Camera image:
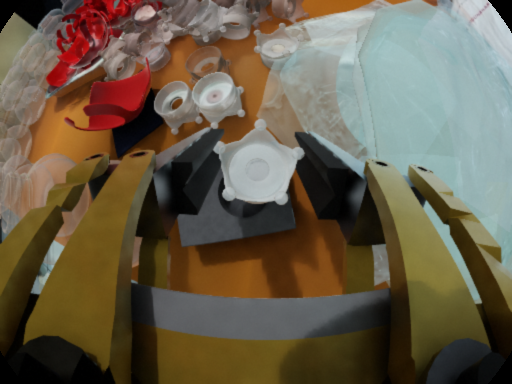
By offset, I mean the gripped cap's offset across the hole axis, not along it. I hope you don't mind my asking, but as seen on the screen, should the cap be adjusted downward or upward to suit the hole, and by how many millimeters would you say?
Downward, 8.5 mm

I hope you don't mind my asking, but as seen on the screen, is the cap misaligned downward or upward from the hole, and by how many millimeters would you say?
Upward, 8.5 mm

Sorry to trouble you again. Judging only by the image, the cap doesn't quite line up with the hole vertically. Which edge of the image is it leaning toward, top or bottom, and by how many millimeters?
Top, 8.5 mm

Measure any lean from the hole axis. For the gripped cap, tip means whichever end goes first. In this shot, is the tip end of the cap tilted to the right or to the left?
It's tilted to the left.

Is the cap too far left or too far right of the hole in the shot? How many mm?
Right, 12.2 mm

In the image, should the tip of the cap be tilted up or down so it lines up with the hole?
up

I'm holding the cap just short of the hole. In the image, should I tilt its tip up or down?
Up
